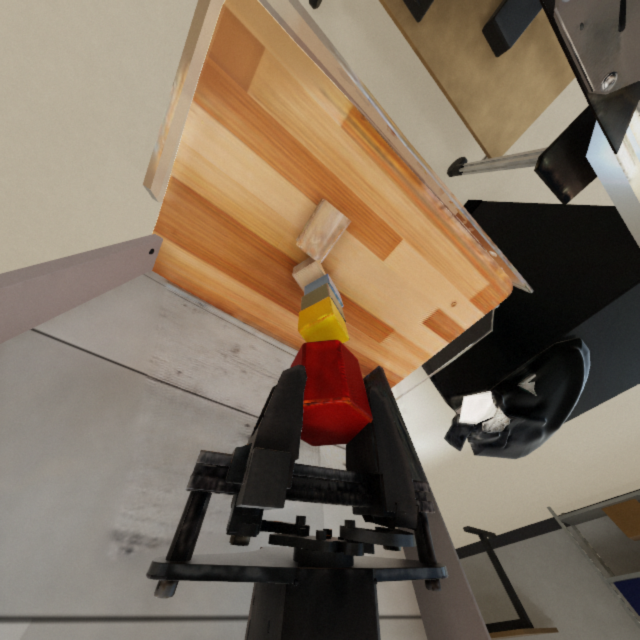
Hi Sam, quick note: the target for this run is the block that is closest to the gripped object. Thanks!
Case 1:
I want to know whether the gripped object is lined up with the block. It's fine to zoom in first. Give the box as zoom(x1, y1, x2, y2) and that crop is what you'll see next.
zoom(250, 280, 420, 450)
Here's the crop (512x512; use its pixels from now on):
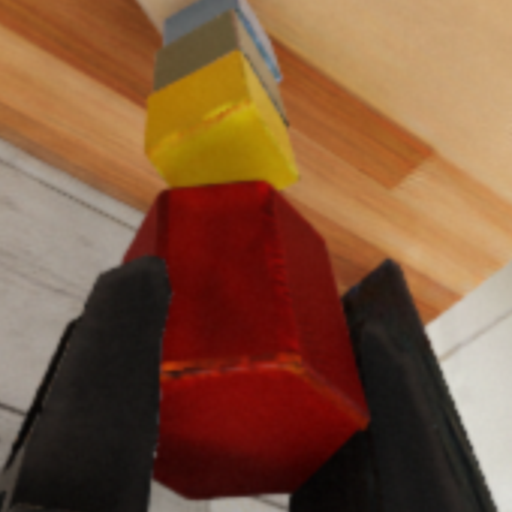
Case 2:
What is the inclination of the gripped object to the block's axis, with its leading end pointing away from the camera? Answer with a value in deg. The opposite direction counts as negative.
-3
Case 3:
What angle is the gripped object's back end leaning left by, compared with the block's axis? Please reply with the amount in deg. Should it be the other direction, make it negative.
2
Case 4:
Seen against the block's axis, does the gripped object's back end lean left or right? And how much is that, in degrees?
2 degrees left
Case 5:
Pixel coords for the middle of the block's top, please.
(223, 168)
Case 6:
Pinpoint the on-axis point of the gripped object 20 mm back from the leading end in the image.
(228, 330)
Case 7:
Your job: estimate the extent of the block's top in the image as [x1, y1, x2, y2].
[141, 98, 302, 230]
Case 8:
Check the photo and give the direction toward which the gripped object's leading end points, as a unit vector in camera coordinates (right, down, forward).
[-0.03, -0.56, 0.83]
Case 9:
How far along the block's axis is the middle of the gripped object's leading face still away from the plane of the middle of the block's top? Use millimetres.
26 mm
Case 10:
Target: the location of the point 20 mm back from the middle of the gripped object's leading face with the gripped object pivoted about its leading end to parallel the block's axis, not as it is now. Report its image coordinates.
(231, 326)
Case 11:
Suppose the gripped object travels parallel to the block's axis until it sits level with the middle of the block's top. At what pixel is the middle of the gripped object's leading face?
(216, 176)
